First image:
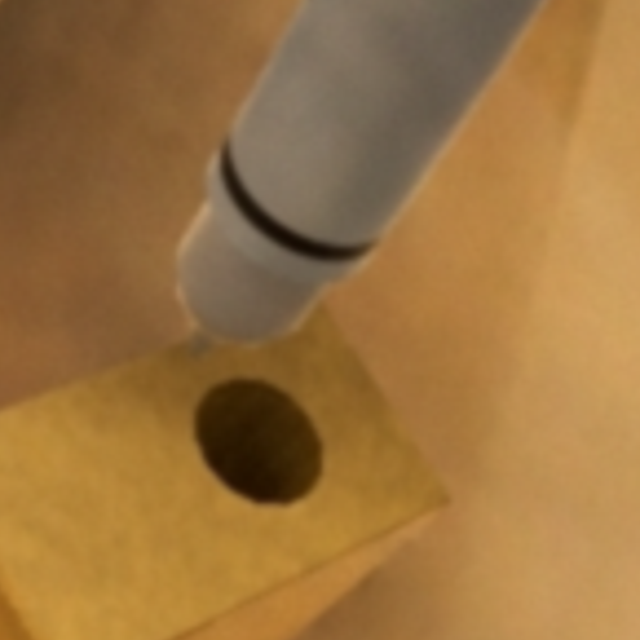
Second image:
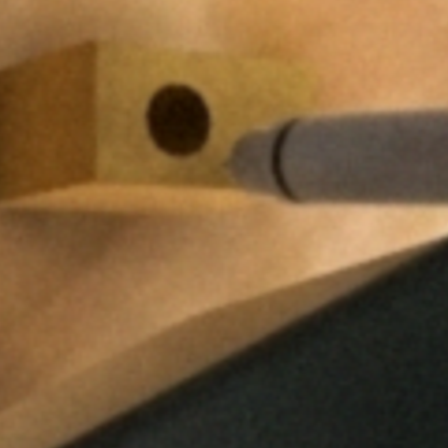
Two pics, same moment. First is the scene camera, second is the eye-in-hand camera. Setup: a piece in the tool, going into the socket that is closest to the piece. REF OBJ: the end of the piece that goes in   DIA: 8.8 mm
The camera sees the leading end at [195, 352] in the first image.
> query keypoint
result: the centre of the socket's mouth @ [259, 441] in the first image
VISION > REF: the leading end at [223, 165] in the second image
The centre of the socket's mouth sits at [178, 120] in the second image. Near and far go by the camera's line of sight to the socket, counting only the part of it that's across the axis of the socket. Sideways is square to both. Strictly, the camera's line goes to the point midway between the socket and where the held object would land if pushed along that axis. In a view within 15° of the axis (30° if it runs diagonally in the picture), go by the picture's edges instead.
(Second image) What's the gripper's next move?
Swing the piece's tail end 5.0° up in the image, pivoting on its leading end. Shift the piece 6.7 mm up in the image and 2.2 mm towards the camera. Then push it straight in.
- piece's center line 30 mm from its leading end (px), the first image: [404, 32]
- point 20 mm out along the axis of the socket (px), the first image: [415, 280]
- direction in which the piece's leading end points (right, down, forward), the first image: [-0.46, 0.50, 0.74]
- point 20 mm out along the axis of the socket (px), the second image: [273, 97]
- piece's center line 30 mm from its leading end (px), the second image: [383, 156]
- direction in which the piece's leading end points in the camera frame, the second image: [-0.69, 0.08, 0.71]
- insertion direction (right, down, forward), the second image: [-0.67, 0.17, 0.72]
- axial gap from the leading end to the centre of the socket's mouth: 4.1 mm
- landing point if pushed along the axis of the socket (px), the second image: [204, 168]
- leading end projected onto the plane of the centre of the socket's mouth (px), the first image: [168, 383]
